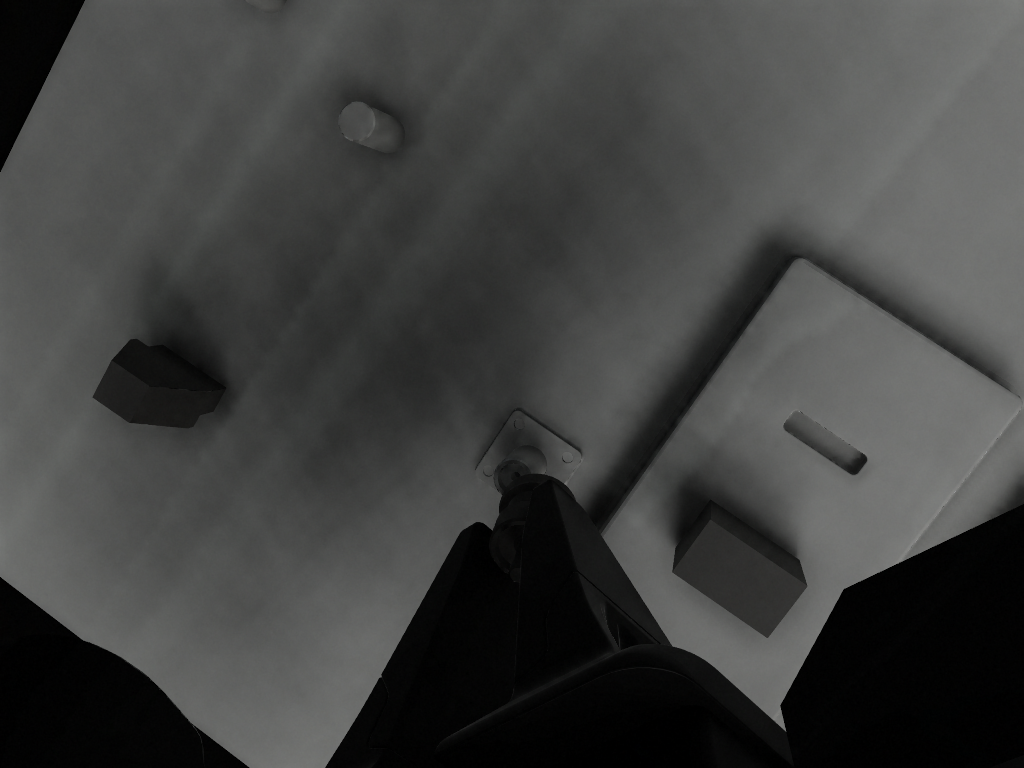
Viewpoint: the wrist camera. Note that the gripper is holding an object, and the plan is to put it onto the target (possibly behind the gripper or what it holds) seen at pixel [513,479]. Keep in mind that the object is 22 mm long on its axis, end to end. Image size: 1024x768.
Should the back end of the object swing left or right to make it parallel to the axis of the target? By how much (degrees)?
0 degrees
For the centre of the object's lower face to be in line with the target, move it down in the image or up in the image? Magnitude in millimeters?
up, 3.7 mm
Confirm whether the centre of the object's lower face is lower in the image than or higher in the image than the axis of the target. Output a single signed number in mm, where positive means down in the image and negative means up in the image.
3.7
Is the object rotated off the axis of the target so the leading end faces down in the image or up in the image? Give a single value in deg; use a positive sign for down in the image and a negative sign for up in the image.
-19
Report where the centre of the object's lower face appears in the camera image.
(539, 505)
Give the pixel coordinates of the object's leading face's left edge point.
(501, 503)
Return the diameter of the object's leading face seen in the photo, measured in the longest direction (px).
77 px
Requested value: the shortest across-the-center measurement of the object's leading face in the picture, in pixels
64 px
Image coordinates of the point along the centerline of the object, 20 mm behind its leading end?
(520, 567)
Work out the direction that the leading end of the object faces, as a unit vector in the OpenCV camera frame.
[0.19, -0.43, 0.88]
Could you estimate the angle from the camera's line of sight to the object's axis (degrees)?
34 degrees
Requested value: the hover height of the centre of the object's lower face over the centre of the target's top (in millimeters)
5.4 mm
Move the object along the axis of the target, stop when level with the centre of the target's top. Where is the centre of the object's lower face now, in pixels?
(544, 499)
